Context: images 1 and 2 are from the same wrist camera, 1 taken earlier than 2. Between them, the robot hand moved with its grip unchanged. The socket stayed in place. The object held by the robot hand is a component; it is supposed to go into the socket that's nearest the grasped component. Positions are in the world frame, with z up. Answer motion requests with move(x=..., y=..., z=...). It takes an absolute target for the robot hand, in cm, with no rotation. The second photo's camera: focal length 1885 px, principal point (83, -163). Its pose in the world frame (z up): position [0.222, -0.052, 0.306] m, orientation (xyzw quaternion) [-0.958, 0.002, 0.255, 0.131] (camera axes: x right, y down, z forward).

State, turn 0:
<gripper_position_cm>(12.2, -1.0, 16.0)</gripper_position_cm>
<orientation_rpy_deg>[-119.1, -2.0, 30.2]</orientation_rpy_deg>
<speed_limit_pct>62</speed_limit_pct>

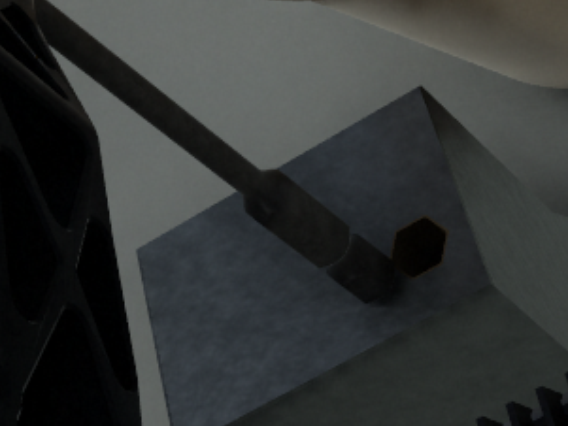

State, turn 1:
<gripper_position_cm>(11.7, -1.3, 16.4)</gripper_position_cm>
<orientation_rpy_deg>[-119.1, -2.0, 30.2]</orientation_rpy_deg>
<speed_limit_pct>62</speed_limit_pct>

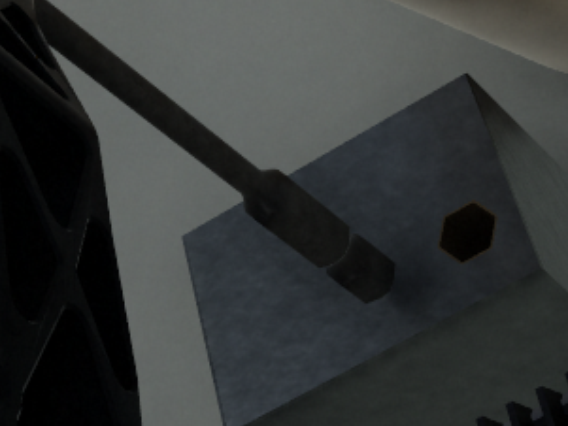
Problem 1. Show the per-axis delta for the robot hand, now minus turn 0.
(-0.5, -0.3, 0.4)

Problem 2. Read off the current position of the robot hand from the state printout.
(11.7, -1.3, 16.4)
